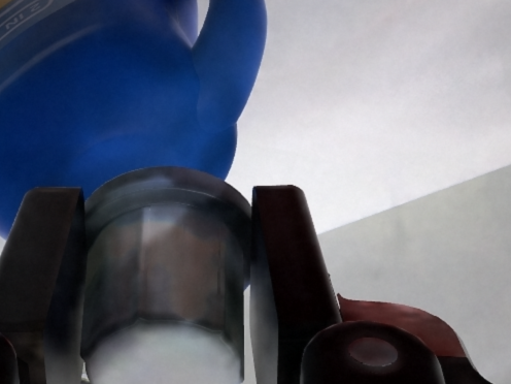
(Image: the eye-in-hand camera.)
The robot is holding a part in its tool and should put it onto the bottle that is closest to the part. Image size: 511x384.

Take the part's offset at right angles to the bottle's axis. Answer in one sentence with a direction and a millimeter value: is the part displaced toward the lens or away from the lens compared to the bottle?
It is displaced 8 mm toward the lens.

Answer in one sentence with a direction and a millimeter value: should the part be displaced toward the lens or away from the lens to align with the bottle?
It should be displaced 8 mm away from the lens.

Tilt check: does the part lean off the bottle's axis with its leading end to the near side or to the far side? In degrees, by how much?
Near side, 2.3°

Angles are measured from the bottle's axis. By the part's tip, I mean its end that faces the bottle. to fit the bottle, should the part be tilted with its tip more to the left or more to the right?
left

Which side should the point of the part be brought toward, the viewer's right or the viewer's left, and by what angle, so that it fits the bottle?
The viewer's left, 20.2°
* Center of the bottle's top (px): (126, 194)
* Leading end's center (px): (167, 235)
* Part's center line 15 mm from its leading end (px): (165, 316)
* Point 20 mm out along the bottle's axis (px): (160, 262)
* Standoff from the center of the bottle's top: 25 mm
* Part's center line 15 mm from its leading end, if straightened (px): (201, 298)
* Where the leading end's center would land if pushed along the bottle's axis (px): (124, 152)
